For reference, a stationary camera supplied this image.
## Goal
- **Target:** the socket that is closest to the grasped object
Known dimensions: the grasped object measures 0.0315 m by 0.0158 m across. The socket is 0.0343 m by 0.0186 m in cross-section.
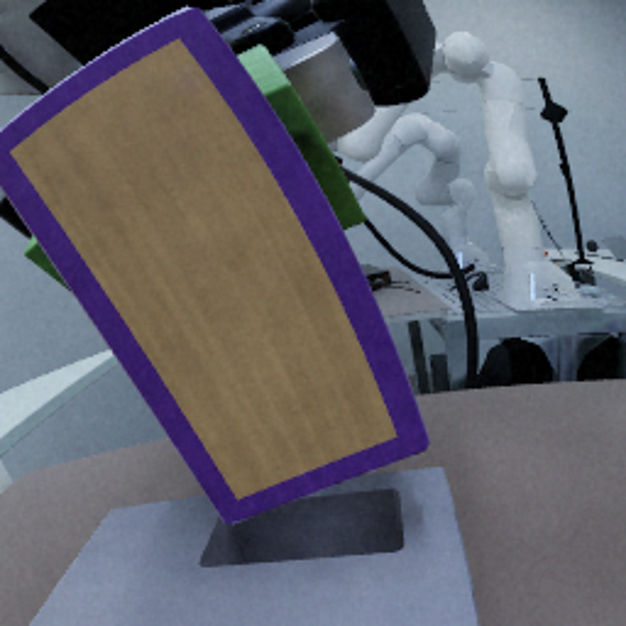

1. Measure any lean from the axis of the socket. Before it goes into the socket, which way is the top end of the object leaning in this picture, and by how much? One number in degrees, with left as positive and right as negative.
12°

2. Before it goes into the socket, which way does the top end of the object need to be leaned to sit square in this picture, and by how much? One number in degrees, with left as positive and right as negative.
-12°

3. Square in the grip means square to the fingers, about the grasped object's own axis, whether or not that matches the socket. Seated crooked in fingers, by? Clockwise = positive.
-9°

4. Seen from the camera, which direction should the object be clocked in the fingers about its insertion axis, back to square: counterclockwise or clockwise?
clockwise

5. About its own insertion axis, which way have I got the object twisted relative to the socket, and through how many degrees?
Counterclockwise, through 8 degrees.

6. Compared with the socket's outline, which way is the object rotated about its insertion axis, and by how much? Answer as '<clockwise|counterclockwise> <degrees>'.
counterclockwise 8

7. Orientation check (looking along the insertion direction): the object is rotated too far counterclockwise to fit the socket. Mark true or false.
True

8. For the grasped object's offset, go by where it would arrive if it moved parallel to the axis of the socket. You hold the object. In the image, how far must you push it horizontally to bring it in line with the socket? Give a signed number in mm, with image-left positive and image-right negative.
+5.4 mm

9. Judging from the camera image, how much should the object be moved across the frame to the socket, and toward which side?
5.4 mm toward the left

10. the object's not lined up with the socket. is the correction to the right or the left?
to the left

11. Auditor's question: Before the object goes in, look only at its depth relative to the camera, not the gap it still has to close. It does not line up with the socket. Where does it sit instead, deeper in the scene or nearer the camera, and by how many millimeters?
Nearer the camera, 4.2 mm

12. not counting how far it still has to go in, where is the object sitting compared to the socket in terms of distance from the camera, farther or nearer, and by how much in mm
nearer, 4.2 mm

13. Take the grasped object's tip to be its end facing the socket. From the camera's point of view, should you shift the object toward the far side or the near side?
The far side
